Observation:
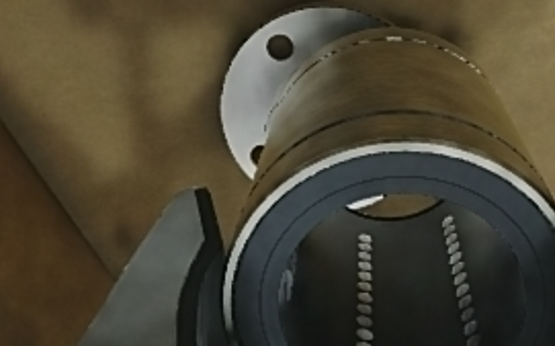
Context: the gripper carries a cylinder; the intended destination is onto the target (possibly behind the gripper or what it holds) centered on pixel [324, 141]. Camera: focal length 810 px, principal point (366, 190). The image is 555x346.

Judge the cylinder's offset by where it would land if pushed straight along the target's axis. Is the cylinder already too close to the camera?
Yes
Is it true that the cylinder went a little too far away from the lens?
No
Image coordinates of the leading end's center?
(389, 143)
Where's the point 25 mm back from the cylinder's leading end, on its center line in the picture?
(392, 187)
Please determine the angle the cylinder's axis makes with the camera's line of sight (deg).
20°
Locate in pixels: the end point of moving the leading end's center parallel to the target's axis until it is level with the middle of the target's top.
(388, 127)
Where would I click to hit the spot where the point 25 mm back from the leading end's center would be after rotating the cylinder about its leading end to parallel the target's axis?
(392, 188)
